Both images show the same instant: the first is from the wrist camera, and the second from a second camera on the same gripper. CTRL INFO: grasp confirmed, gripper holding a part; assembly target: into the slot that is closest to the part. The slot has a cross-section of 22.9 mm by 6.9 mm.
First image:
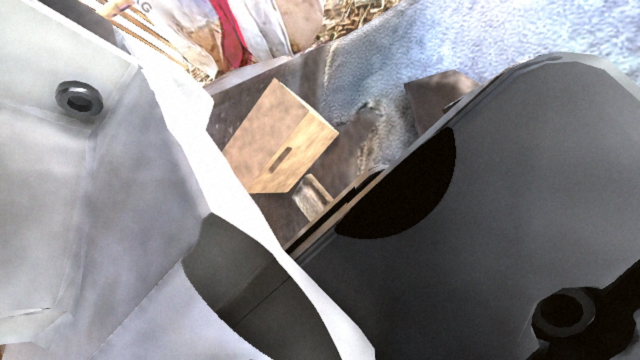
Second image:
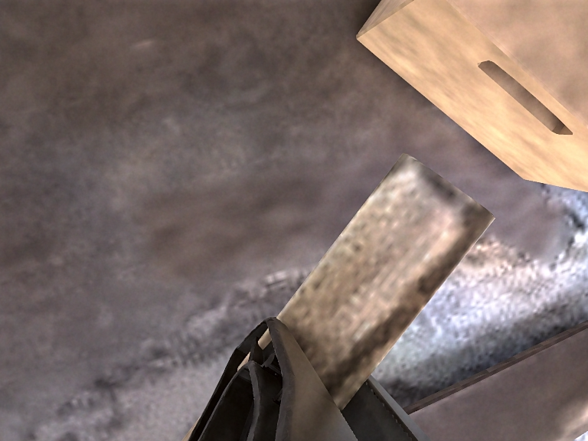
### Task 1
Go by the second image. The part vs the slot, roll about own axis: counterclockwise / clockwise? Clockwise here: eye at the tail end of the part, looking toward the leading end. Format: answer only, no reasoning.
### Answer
counterclockwise
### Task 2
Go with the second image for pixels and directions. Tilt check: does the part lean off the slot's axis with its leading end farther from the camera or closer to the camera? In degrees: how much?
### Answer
1° farther
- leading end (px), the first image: (300, 186)
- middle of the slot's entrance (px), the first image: (278, 161)
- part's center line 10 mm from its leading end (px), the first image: (310, 198)
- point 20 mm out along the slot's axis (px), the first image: (298, 183)
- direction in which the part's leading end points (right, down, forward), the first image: [-0.62, -0.71, 0.32]
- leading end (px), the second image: (448, 184)
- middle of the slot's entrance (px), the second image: (525, 99)
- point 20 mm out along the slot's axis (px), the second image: (461, 182)
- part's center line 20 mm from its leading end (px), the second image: (387, 262)
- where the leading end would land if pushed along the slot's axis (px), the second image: (515, 97)
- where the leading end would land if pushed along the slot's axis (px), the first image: (280, 162)
